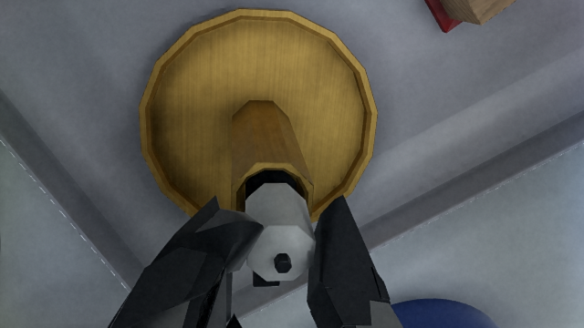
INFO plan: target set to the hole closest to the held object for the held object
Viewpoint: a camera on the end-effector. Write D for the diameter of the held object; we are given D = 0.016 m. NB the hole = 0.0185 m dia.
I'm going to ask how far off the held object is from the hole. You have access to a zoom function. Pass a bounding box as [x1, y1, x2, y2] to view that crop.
[180, 120, 350, 290]
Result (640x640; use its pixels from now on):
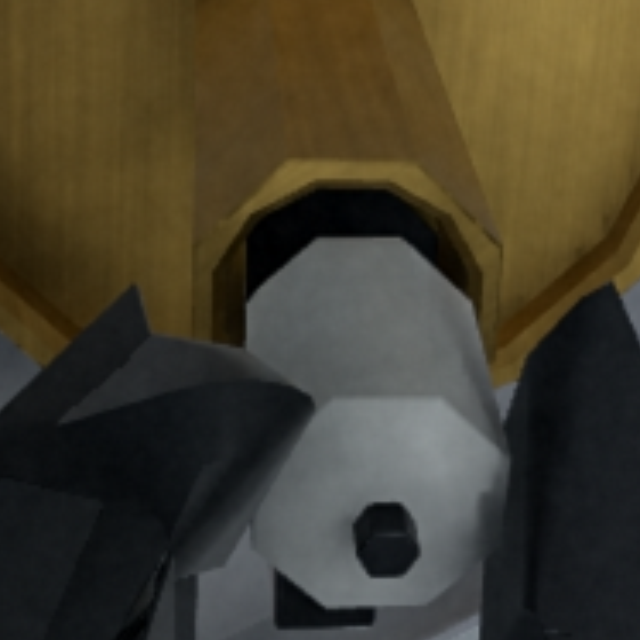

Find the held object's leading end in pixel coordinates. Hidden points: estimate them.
(354, 321)

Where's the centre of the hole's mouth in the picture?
(347, 306)

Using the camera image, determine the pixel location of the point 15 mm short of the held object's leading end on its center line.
(371, 440)

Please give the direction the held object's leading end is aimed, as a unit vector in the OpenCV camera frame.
[-0.11, -0.45, 0.89]

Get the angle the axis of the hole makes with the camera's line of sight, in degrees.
26.2

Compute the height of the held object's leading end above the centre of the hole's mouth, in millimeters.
3

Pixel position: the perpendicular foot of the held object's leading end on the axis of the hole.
(350, 323)

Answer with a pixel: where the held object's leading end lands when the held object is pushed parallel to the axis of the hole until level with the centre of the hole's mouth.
(351, 304)

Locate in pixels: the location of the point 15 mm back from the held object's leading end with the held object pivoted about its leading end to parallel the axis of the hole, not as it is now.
(372, 423)

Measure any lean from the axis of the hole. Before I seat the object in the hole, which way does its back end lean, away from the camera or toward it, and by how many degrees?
Away from the camera, by 4.9 degrees.

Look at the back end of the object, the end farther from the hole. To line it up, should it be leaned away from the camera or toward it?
Toward it

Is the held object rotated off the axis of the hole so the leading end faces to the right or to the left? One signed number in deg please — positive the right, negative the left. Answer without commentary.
0.8
